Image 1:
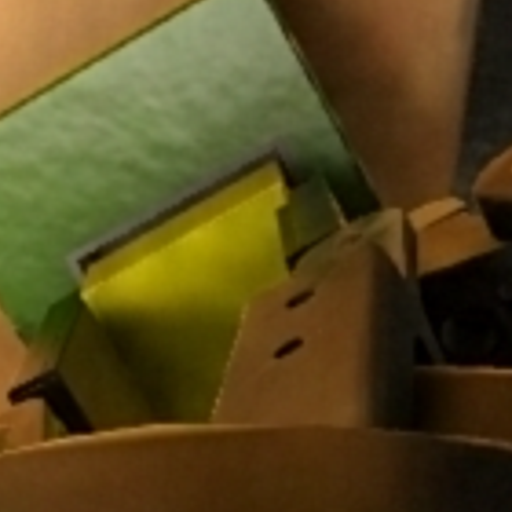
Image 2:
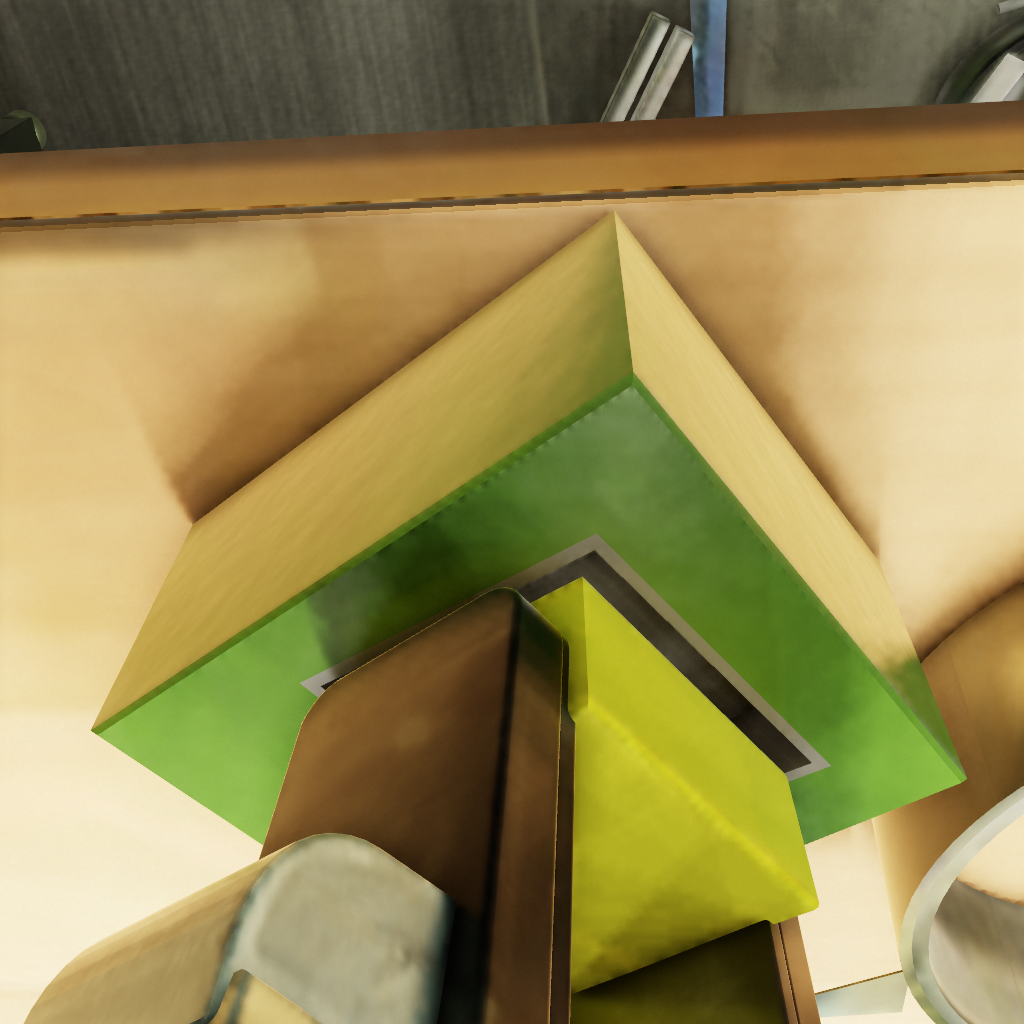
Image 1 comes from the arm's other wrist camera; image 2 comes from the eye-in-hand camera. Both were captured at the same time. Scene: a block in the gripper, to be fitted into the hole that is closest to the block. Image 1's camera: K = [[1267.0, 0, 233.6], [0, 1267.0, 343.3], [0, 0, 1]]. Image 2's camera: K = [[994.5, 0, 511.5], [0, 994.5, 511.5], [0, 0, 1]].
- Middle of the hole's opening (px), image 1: (221, 297)
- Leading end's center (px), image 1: (222, 295)
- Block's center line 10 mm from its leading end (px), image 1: (223, 318)
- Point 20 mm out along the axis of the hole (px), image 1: (218, 342)
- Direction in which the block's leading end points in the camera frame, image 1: [-0.02, -0.34, 0.94]
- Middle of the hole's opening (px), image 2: (570, 725)
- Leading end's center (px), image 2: (564, 734)
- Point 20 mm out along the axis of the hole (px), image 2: (572, 932)
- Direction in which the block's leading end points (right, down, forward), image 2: [0.03, -0.56, 0.83]
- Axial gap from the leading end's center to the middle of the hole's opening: 1.2 mm
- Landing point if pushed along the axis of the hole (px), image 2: (563, 724)
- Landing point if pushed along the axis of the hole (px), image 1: (222, 293)
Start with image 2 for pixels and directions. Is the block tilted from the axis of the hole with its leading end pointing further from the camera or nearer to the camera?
Further
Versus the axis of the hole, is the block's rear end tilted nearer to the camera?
Yes
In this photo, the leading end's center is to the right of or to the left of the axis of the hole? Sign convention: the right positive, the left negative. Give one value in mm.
-0.6
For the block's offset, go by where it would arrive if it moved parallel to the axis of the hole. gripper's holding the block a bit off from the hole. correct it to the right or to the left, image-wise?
to the right
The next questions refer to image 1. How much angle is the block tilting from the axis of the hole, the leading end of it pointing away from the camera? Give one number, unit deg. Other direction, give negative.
-1
